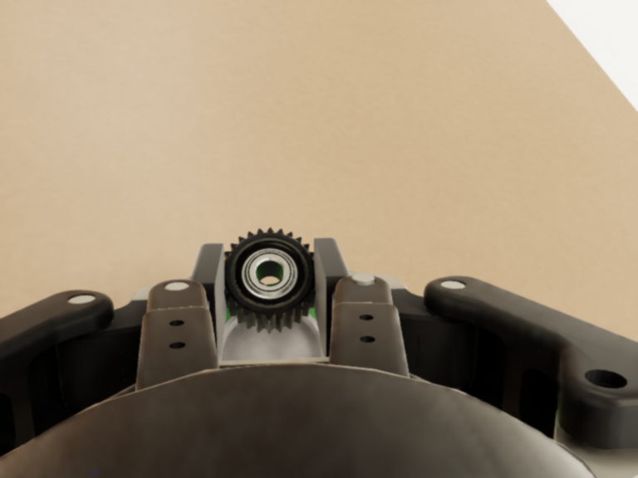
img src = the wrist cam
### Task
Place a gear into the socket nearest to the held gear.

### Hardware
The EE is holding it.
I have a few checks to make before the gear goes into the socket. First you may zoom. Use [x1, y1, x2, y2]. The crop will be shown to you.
[140, 108, 510, 478]
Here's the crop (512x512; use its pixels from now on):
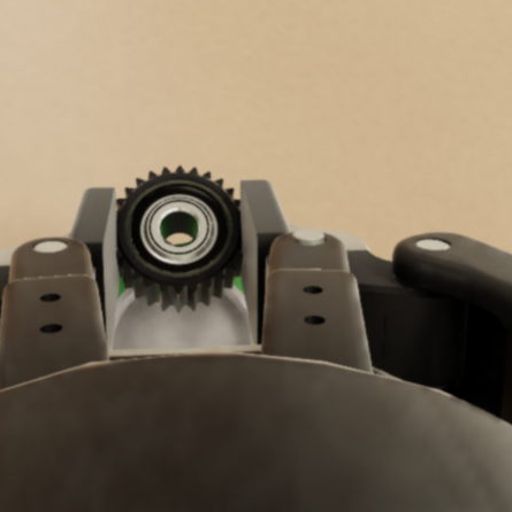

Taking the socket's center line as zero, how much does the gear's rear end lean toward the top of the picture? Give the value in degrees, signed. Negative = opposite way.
7

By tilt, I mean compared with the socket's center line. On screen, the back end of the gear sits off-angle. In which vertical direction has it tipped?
Up

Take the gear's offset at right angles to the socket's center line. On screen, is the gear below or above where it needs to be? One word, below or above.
above

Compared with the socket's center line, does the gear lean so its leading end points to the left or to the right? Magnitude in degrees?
1° right

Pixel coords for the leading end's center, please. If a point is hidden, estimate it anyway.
(179, 250)

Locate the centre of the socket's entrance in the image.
(182, 341)

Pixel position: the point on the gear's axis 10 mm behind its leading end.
(179, 230)

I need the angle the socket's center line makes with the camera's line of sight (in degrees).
11

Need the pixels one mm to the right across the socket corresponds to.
4.6

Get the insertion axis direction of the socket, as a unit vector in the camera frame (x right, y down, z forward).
[-0.08, 0.36, 0.93]

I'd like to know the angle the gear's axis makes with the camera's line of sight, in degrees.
23

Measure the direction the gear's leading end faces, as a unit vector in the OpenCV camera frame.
[-0.06, 0.46, 0.89]

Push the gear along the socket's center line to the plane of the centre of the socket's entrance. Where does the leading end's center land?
(179, 262)

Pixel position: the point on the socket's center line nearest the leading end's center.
(182, 331)
